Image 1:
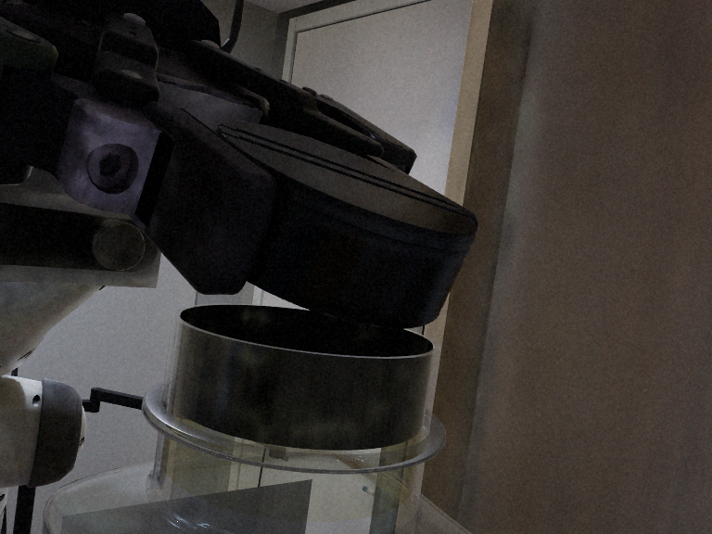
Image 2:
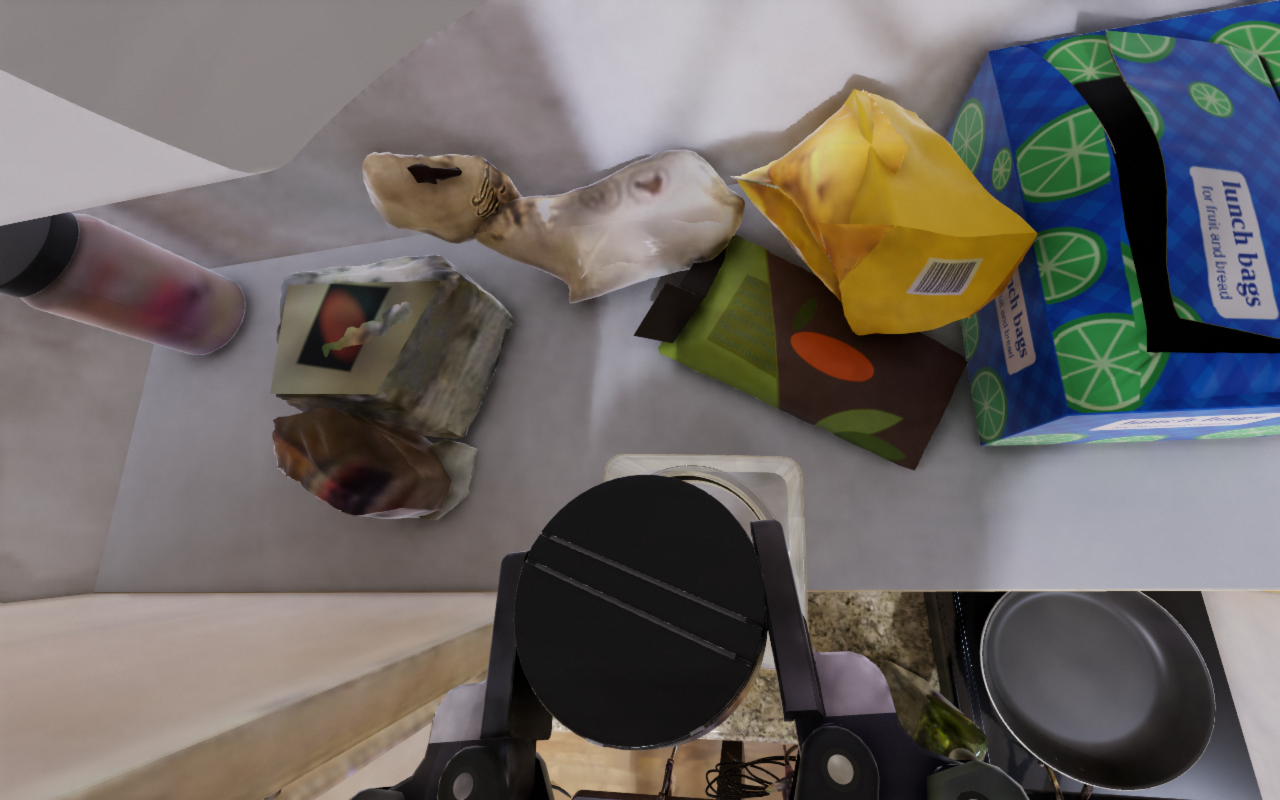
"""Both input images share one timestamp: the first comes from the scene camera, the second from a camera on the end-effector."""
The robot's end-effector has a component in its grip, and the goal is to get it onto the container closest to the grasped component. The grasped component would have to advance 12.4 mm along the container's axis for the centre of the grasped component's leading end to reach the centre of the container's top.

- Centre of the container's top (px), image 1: (309, 326)
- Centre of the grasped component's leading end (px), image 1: (317, 259)
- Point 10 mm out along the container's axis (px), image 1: (315, 275)
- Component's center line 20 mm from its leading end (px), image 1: (352, 172)
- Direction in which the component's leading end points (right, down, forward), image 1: [-0.37, 0.88, 0.30]
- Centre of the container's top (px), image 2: (684, 563)
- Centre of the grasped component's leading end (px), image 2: (651, 609)
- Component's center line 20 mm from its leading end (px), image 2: (632, 590)
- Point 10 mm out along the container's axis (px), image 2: (680, 566)
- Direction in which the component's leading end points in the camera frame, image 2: [0.22, 0.56, 0.80]
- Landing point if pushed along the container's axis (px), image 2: (659, 601)
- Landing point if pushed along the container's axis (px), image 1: (309, 317)

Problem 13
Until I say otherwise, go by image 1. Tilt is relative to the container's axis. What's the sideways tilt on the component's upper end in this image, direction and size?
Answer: Right, 13°

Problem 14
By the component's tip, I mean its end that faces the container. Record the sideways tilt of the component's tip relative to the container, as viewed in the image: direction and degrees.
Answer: Left, 13°

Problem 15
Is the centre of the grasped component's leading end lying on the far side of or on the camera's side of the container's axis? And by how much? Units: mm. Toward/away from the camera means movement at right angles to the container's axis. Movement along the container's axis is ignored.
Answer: Far side, 12.2 mm

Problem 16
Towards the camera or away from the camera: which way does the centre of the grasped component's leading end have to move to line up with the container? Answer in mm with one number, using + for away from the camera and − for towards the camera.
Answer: -12.2

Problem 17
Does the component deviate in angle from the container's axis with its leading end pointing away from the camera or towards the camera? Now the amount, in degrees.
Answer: Away, 15°

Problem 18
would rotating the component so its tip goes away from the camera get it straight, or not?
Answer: no
